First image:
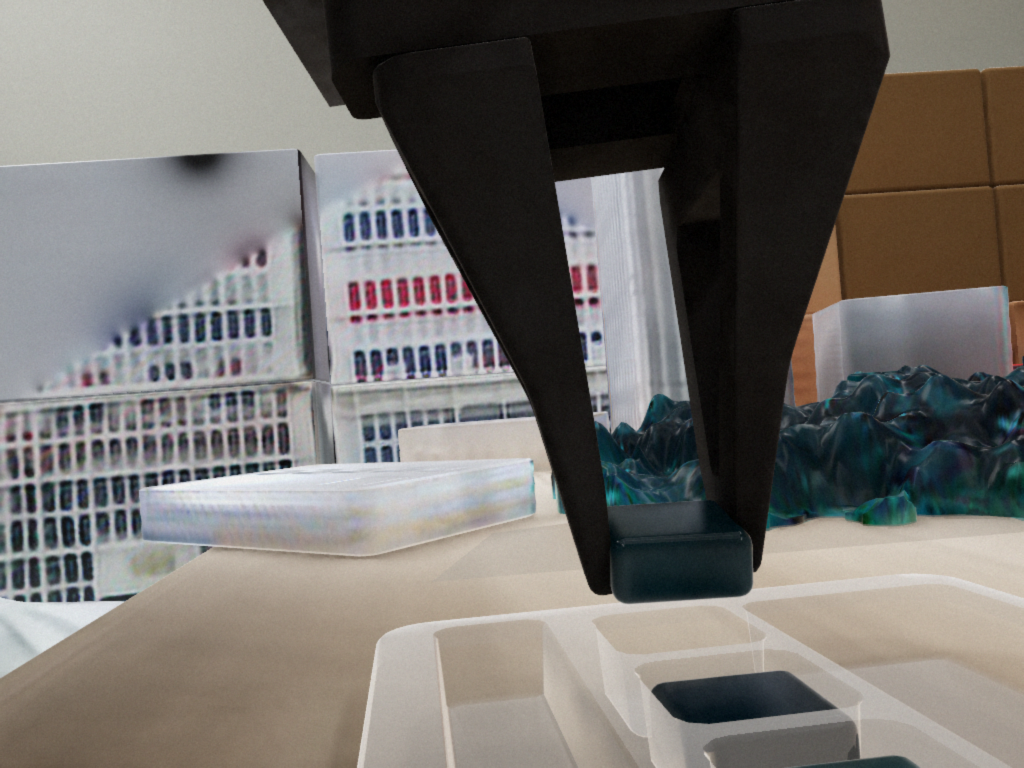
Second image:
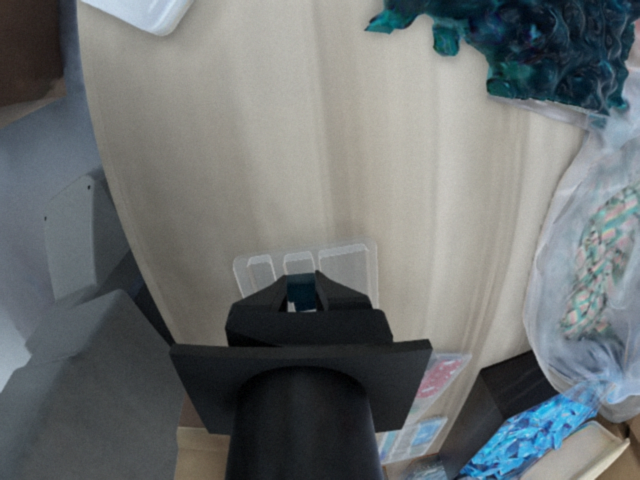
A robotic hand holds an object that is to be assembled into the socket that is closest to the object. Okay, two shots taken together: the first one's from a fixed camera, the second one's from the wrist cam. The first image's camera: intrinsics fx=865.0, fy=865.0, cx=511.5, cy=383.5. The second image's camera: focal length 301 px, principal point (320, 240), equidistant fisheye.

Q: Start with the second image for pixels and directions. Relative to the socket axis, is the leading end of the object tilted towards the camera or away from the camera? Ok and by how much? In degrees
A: towards, 9°
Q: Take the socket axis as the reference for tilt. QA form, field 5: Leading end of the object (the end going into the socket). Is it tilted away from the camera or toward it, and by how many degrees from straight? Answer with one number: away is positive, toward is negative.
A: -9°
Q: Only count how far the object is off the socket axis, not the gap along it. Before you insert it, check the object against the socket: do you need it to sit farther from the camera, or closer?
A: Closer
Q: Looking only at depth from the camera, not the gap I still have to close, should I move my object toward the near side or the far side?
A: Toward the near side.
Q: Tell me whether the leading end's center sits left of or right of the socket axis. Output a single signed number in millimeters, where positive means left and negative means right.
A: 0.3
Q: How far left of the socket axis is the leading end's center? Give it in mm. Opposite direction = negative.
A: 0.3
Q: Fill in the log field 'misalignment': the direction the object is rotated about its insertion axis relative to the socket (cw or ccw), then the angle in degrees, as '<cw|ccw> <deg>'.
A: cw 6
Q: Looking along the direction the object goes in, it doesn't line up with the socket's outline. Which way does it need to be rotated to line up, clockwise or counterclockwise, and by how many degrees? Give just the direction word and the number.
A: counterclockwise 6
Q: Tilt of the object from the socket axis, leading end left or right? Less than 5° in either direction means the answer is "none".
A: none
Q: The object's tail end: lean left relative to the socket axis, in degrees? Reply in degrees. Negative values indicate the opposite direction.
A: -1
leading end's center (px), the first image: (671, 580)
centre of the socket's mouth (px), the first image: (674, 627)
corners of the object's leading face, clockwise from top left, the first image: (598, 562), (719, 554), (756, 600), (615, 609)
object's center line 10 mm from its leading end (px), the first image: (669, 517)
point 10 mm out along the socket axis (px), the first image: (669, 563)
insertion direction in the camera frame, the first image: [0.07, 1.00, -0.02]
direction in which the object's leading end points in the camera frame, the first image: [0.06, 0.99, 0.13]
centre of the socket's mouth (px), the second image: (300, 273)
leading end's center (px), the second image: (300, 282)
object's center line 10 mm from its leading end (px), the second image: (301, 293)
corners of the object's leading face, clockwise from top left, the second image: (285, 273), (314, 270), (315, 291), (287, 293)
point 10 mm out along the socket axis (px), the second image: (301, 281)
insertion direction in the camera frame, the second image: [-0.11, -0.46, 0.88]
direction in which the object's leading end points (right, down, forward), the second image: [-0.12, -0.59, 0.80]
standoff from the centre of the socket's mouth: 7.9 mm
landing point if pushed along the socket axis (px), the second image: (300, 276)
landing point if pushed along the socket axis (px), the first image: (675, 631)
